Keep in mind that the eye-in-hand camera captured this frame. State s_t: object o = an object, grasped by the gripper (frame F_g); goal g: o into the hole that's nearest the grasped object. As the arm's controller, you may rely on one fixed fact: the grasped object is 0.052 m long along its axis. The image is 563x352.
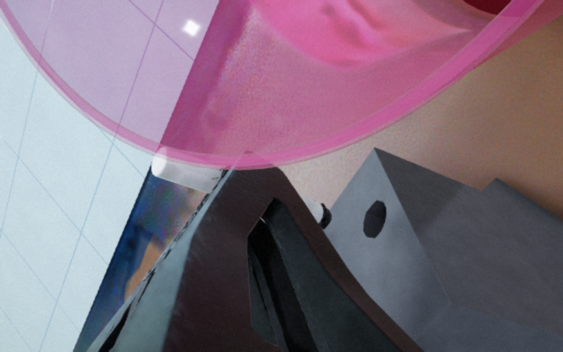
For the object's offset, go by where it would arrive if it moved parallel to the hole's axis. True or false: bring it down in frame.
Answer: False
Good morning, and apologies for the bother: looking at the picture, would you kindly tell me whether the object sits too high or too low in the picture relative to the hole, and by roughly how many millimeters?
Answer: Too low, by 4.3 mm
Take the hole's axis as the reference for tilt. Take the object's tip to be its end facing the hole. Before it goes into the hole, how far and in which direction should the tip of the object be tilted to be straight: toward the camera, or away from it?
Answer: 16° toward the camera
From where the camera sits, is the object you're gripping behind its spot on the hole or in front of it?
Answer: In front
